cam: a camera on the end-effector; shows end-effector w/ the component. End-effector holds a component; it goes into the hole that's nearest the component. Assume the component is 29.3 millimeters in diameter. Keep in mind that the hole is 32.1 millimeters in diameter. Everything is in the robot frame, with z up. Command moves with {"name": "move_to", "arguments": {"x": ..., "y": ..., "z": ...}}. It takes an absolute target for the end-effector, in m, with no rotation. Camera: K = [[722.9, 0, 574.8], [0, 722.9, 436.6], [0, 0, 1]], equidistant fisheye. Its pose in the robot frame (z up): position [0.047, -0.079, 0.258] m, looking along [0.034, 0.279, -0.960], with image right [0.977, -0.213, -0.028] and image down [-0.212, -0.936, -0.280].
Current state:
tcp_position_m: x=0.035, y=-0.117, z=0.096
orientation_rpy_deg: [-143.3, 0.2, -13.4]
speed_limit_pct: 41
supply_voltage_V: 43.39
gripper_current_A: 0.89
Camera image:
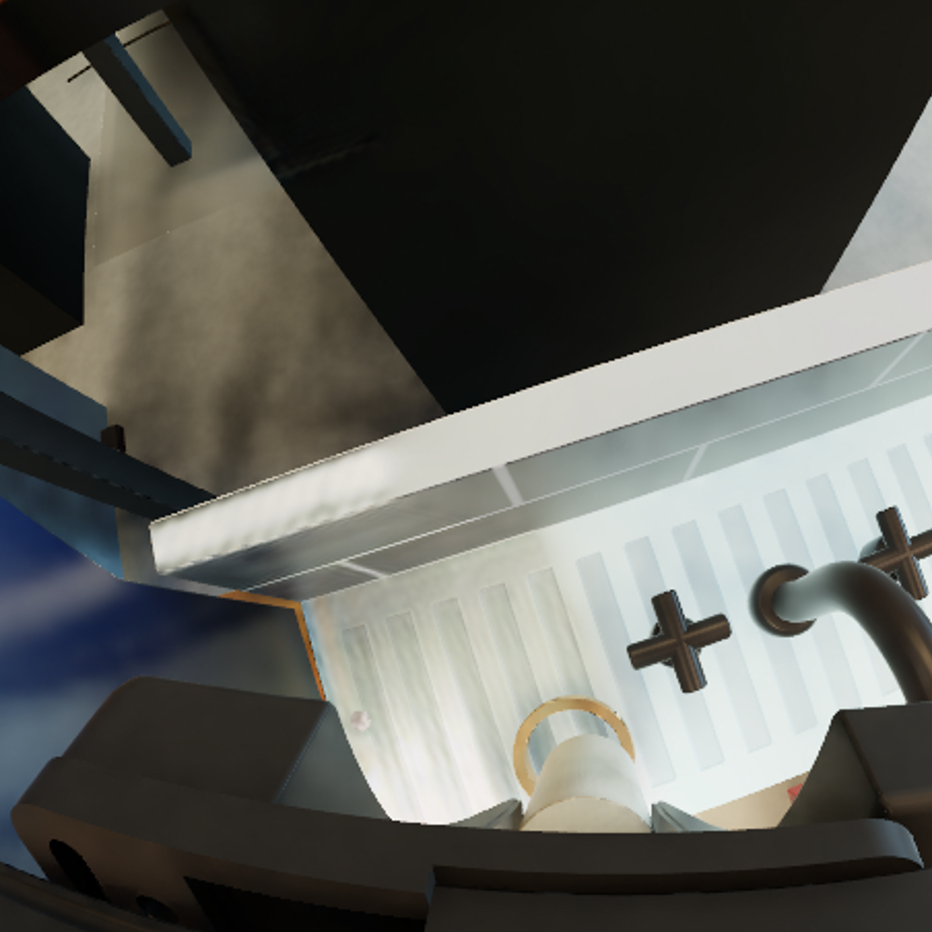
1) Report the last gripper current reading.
0.89 A

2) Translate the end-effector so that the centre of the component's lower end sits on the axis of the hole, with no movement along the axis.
{"name": "move_to", "arguments": {"x": 0.031, "y": -0.111, "z": 0.096}}
